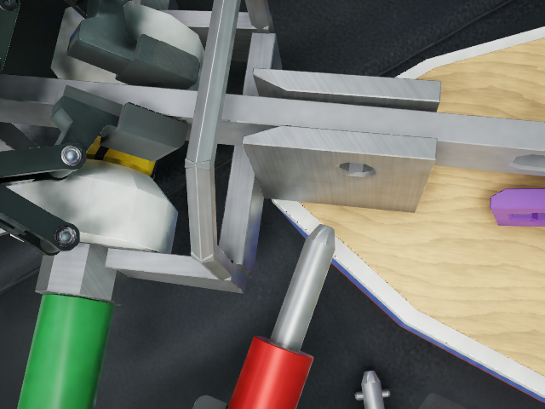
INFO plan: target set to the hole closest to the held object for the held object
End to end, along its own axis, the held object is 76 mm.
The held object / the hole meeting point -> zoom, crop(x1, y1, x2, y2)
crop(210, 150, 440, 380)
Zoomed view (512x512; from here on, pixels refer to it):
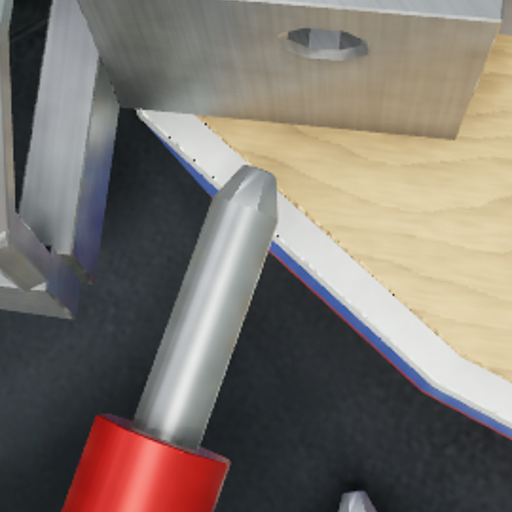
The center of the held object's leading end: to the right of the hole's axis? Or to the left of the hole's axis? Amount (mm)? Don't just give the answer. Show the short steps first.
Leading end at (260,170), hole at (324,43)
Gap along the axis ≈ 17.4 mm
Pushed straight in, it lands at (276,32)
Its miss has a component of 48.6 px to the left
Scale that way ≈ 8.18 px/mm
Offset = 48.6 / 8.18 = 5.9 mm
So: Left, 5.9 mm
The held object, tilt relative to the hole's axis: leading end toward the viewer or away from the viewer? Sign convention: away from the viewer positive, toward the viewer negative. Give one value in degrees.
-7
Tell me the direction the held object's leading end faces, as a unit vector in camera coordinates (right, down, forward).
[0.34, -0.93, 0.12]
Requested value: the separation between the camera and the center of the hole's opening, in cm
18.2 cm
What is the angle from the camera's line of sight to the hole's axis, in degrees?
71°
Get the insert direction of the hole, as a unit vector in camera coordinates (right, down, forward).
[0.14, -0.96, 0.26]
